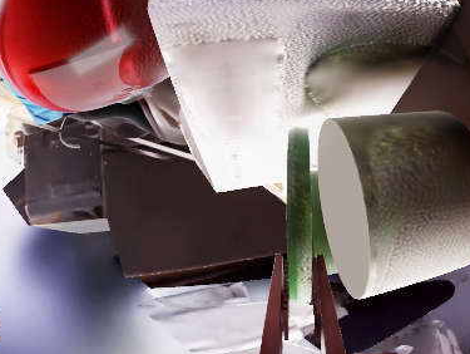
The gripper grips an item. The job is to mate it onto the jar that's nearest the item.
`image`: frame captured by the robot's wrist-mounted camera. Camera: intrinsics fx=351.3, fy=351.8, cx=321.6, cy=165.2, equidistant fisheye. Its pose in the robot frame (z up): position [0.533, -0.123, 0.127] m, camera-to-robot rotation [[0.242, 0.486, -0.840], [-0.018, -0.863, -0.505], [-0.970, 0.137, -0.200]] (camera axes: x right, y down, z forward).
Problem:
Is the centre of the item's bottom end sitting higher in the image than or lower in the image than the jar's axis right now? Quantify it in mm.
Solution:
0 mm
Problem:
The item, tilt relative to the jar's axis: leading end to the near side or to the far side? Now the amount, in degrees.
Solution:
7° to the near side
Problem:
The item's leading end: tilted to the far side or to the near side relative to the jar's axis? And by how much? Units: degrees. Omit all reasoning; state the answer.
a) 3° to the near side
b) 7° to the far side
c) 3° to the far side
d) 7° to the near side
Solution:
d
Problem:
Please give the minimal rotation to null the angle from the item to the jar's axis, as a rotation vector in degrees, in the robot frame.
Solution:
[3, 11, 0]
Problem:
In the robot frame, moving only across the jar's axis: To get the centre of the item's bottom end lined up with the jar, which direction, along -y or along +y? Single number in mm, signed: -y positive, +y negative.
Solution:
-19
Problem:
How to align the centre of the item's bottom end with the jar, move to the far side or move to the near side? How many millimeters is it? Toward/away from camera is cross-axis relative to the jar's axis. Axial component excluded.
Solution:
Hard to tell from this view: somewhere between 35 mm to the near side and 21 mm to the near side. A closer look or another angle would help.
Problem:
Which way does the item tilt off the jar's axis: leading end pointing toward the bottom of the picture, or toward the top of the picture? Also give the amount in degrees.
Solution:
9° down
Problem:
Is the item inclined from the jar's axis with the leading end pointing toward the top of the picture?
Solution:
no
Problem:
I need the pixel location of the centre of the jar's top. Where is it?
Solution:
[338, 209]
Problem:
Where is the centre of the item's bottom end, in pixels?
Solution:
[308, 215]
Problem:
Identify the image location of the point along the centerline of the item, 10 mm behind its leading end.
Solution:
[294, 215]
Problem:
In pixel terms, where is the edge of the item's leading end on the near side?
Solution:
[311, 213]
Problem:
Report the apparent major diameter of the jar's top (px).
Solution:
184
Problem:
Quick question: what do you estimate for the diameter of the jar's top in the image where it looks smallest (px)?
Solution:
44
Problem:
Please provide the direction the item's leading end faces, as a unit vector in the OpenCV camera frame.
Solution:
[1.00, -0.01, 0.07]
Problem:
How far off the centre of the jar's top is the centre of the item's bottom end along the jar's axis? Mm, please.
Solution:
14 mm
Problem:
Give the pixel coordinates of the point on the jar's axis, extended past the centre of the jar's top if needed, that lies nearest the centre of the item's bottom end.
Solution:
[315, 213]
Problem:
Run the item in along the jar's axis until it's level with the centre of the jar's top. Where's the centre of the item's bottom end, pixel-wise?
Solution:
[328, 212]
